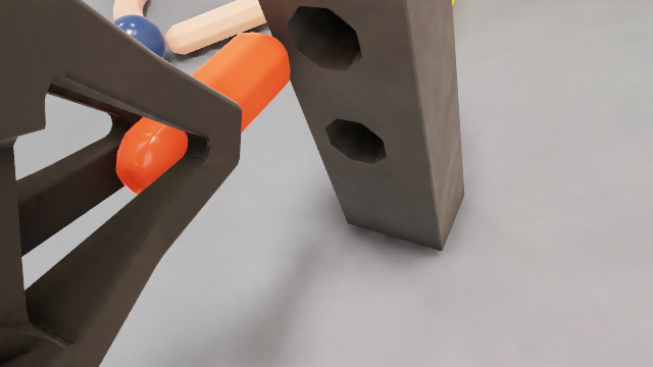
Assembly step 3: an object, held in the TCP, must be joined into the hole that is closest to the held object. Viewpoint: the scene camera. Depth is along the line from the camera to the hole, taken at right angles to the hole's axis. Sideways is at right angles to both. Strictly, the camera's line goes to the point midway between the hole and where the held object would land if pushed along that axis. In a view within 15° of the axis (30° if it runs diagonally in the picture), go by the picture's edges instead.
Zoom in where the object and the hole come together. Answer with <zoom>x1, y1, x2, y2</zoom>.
<zoom>90, 0, 430, 340</zoom>
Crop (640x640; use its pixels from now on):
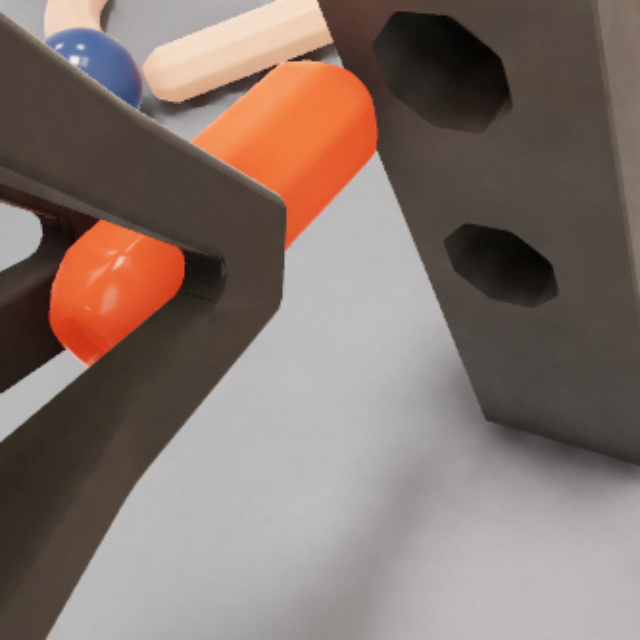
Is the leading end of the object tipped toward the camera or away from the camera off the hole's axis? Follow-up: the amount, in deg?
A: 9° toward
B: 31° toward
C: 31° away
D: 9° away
D
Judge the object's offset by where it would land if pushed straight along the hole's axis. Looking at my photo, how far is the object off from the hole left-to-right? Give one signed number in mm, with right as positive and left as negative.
-10 mm
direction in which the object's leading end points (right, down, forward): [0.46, -0.66, 0.60]
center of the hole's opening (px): (441, 75)
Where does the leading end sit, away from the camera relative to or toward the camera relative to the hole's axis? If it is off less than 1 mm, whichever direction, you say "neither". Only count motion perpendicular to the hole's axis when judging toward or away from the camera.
away
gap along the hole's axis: 0.7 cm
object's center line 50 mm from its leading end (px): (115, 319)
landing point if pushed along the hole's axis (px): (363, 67)
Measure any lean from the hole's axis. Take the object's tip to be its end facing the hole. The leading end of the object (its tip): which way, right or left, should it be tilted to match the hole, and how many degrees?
Left, 7°
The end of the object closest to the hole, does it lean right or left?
It leans right.
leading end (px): (341, 98)
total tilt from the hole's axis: 11°
